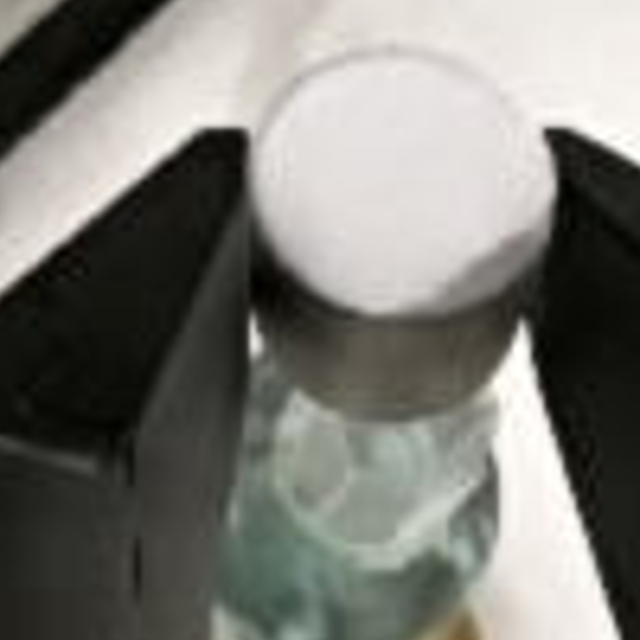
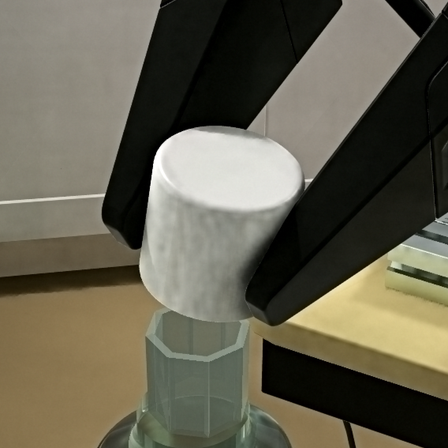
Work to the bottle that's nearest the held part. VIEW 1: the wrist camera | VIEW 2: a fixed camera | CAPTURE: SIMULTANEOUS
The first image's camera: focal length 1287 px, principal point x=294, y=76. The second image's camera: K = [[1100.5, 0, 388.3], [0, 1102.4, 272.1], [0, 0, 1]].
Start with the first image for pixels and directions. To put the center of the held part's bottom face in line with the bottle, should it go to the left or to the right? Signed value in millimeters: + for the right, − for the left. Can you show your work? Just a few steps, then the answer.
Lower end at x=384, y=291, bottle at x=410, y=407
Gap along the axis ≈ 16.7 mm
Pushed straight on, it lands at x=346, y=361
Its miss has a component of 62.6 px to the left
Scale that way ≈ 10.29 px/mm
Offset = 62.6 / 10.29 = 6.1 mm
Answer: 6.1
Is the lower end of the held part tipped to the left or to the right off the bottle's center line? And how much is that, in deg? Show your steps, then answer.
Lower end at x=384, y=291
20 mm back along its center line: x=400, y=179
If it were straight, that would be at x=445, y=181
The difference has a component of 44.2 px to the left
At about 13.56 px/mm, that's 44.2 / 13.56 = 3.3 mm
Its tail end leans asin(3.3 / 20) = 9° that way, so its lower end points to the right
Answer: Right, 9°
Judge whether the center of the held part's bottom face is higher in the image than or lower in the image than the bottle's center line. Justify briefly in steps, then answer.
Lower end at x=384, y=291, bottle at x=410, y=407
Gap along the axis ≈ 16.7 mm
Pushed straight on, it lands at x=346, y=361
Its miss has a component of 43.0 px toward the top of the picture
Scale that way ≈ 10.19 px/mm
Offset = 43.0 / 10.19 = 4.2 mm
Answer: Higher
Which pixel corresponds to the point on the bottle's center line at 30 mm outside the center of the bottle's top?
x=504, y=278
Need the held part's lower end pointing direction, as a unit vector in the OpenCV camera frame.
[0.00, 0.54, 0.84]
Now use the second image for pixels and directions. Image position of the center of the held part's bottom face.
x=212, y=273
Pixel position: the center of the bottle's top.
x=198, y=328
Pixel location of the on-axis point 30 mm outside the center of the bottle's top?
x=197, y=178
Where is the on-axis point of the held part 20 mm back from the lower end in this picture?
x=230, y=172
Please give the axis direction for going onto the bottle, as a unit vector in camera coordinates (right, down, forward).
[-0.09, 0.82, 0.57]
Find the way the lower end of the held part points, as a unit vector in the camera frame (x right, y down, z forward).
[-0.23, 0.75, 0.62]
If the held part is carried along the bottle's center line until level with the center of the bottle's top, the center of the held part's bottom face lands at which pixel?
x=212, y=354
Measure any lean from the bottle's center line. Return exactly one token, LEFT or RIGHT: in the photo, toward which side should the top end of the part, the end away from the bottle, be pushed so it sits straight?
LEFT
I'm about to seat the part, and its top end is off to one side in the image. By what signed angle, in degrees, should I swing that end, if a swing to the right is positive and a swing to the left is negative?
-7°
